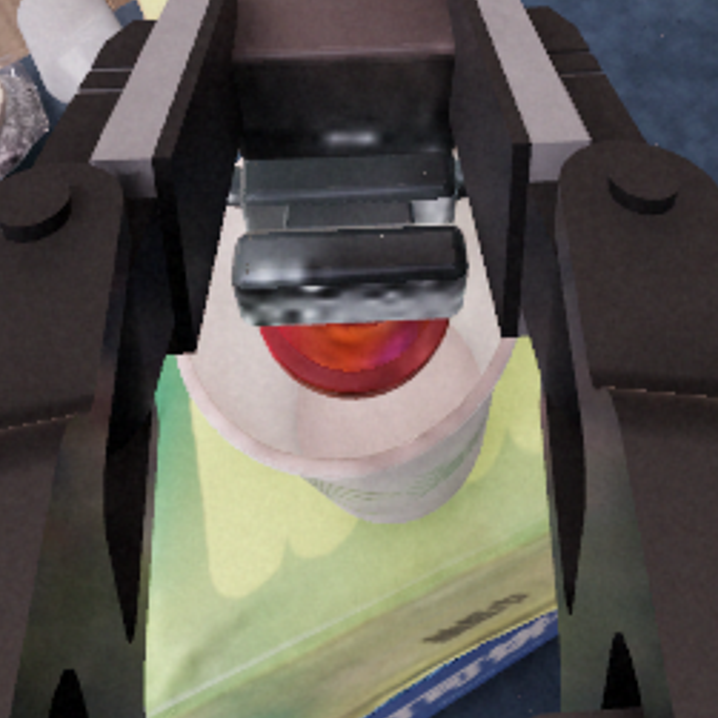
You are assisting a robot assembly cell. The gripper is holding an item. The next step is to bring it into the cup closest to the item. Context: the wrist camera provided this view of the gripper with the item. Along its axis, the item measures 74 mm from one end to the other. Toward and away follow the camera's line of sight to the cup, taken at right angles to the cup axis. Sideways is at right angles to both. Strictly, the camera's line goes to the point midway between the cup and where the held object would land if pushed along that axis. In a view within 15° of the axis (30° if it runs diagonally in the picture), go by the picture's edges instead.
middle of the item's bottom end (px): (354, 292)
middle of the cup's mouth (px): (345, 262)
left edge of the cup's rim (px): (185, 335)
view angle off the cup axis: 27.3°
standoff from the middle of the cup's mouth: 9.4 mm
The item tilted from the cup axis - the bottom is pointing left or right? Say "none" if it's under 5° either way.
left
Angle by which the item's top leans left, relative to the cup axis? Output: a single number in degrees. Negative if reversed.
-7.5
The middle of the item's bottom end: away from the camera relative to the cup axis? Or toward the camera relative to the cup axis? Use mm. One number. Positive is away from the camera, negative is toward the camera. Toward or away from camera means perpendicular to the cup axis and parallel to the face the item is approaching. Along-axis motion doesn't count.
-11.0
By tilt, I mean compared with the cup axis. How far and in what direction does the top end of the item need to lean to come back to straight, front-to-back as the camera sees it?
3.6° away from the camera
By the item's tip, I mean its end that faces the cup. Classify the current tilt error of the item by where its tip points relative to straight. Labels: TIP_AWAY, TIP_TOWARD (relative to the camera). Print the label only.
TIP_AWAY
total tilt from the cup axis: 8.3°
